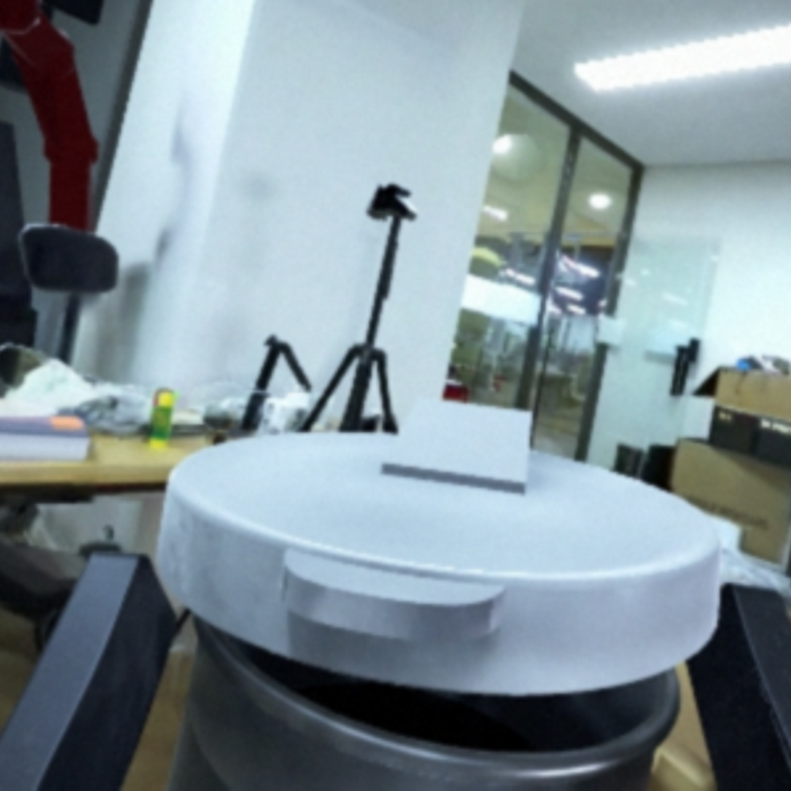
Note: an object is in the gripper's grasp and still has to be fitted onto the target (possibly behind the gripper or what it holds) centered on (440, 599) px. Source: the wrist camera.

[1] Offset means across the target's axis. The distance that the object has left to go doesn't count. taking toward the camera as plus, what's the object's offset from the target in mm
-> +7.2 mm

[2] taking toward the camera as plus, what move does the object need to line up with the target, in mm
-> -7.2 mm

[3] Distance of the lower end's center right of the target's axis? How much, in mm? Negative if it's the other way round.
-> -1.5

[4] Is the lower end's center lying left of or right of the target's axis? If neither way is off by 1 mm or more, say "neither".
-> left

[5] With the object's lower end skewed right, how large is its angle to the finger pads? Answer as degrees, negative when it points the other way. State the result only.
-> -2

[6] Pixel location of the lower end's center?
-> x=440, y=553

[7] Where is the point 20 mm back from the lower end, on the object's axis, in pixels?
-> x=454, y=435

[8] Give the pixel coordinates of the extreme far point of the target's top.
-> x=453, y=529

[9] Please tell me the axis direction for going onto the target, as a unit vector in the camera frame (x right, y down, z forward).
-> [-0.20, 0.98, -0.03]

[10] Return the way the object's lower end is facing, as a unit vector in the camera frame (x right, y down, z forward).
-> [-0.12, 0.99, -0.04]

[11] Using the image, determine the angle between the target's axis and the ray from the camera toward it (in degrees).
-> 68°

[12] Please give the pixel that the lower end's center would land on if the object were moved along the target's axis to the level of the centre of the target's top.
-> x=427, y=614

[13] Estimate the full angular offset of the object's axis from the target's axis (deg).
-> 5°
